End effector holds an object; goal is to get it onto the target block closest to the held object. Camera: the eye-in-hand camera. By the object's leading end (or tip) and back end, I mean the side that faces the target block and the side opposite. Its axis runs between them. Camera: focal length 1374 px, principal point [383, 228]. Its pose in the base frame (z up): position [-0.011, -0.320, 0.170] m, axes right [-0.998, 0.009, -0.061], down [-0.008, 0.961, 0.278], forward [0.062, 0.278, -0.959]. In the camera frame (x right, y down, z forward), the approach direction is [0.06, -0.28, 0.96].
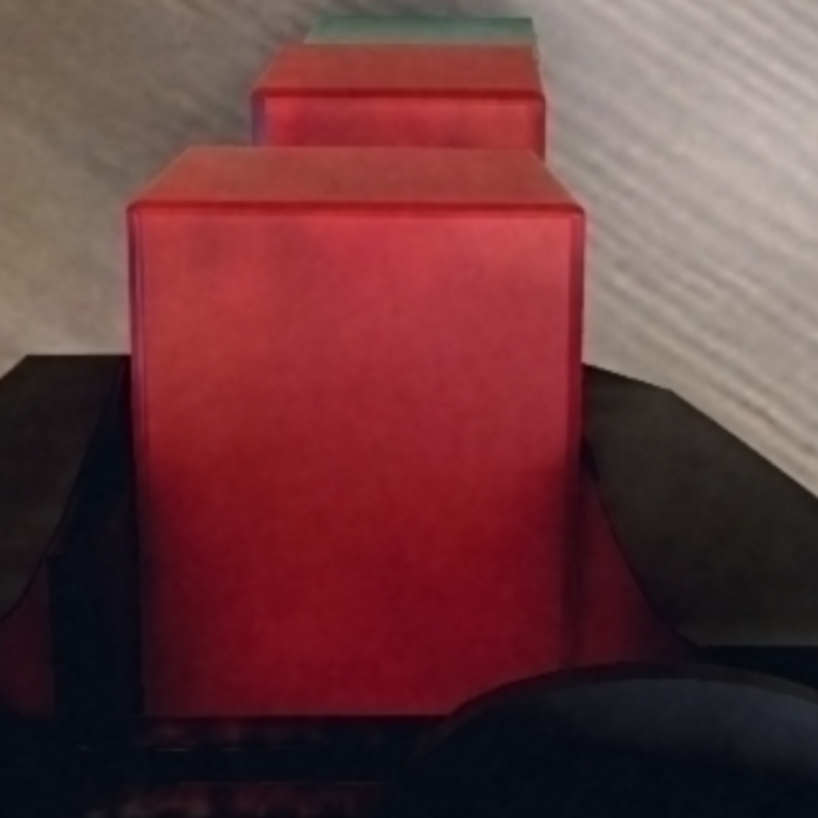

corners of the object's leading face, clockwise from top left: [186, 145], [534, 145], [521, 787], [202, 788]
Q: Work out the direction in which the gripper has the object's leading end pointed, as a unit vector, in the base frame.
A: [0.07, 0.10, -0.99]
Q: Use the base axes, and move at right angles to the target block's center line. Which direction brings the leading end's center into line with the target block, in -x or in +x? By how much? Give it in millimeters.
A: 1.8 mm -x
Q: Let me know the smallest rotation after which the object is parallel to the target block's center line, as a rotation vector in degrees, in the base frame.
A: [-6, 4, 0]
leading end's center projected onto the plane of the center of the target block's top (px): [380, 364]
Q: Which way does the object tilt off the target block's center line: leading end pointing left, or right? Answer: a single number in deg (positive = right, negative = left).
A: -3
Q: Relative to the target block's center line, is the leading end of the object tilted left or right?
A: left
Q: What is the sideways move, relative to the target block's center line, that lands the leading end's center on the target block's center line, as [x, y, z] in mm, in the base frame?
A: [-1.8, 0.0, 0.0]
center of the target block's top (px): [397, 364]
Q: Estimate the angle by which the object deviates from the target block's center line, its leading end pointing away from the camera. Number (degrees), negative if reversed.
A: 6
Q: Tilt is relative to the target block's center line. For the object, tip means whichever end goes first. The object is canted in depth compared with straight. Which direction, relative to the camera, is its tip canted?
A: Away from the camera
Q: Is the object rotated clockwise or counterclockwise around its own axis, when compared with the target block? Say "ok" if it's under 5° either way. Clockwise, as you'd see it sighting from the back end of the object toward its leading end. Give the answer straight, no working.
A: ok
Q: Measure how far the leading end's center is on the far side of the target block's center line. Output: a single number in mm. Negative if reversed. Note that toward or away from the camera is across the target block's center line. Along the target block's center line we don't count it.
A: 0.3
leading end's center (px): [361, 480]
